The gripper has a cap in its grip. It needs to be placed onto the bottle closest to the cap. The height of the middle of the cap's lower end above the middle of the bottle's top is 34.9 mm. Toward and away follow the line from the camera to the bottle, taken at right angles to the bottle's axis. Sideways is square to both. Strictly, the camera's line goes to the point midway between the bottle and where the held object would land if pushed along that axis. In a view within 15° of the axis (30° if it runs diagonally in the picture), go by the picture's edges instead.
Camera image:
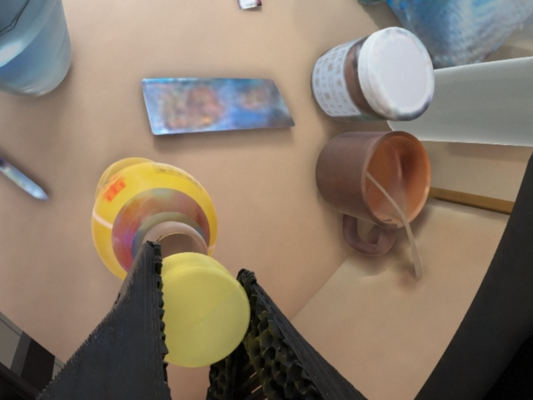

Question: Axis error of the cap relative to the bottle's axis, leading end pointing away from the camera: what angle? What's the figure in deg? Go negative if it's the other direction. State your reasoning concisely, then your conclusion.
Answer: Leading end at [186, 300]
10 mm back along its center line: [193, 311]
If it were straight, that would be at [194, 314]
The difference has a component of 2.9 px nearer to the camera
At about 3.09 px/mm, that's 2.9 / 3.09 = 0.9 mm
Its back end leans asin(0.9 / 10) = 5° that way, so its leading end points further from the camera
So: 5

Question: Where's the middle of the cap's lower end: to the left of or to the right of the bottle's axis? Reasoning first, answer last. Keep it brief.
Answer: Leading end at [186, 300], bottle at [177, 260]
Gap along the axis ≈ 34.9 mm
Pushed straight on, it lands at [166, 265]
Its miss has a component of 11.7 px to the left
Scale that way ≈ 2.55 px/mm
Offset = 11.7 / 2.55 = 4.6 mm
So: left
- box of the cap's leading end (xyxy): [136, 251, 234, 345]
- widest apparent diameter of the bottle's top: 64 px
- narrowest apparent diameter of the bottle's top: 59 px
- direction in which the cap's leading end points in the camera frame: [-0.24, -0.02, 0.97]
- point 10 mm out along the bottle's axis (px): [182, 268]
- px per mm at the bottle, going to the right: 2.6
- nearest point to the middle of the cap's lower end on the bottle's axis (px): [200, 294]
